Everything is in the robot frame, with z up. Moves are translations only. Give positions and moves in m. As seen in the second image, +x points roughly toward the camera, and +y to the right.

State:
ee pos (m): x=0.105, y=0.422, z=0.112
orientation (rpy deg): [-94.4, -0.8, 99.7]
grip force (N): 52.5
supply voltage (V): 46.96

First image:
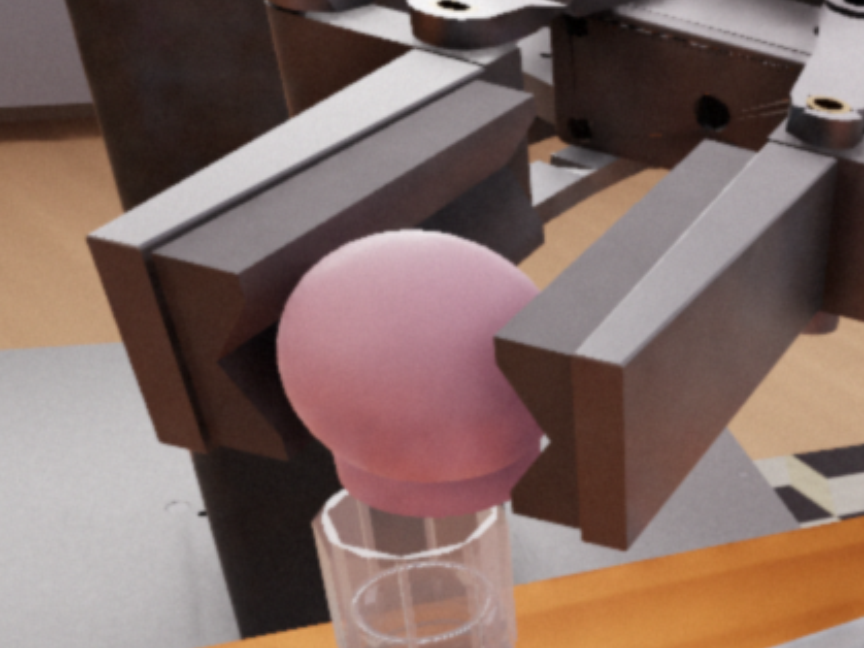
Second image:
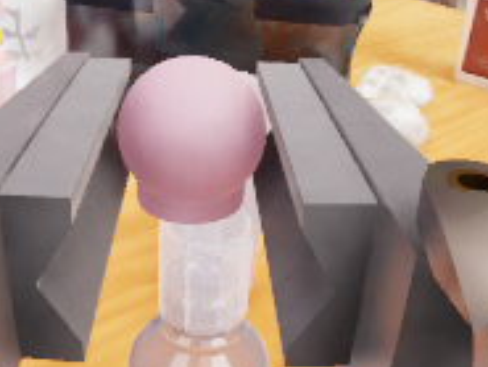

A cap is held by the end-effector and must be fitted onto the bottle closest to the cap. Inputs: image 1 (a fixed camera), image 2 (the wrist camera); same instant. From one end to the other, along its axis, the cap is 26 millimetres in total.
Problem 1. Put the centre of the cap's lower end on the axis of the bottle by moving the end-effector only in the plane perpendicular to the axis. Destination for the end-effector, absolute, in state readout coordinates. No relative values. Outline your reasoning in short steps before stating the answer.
Now at x=0.105, y=0.422, z=0.112
Move by x=-0.002, y=0.003, z=0.000
x: 0.105 - 0.002 = 0.103
y: 0.422 + 0.003 = 0.425
z: 0.112 + 0.000 = 0.112
=> x=0.103, y=0.425, z=0.112
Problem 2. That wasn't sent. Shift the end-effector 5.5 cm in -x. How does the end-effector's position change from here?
x=-0.055, y=0.000, z=0.000
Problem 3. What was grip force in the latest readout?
52.5 N
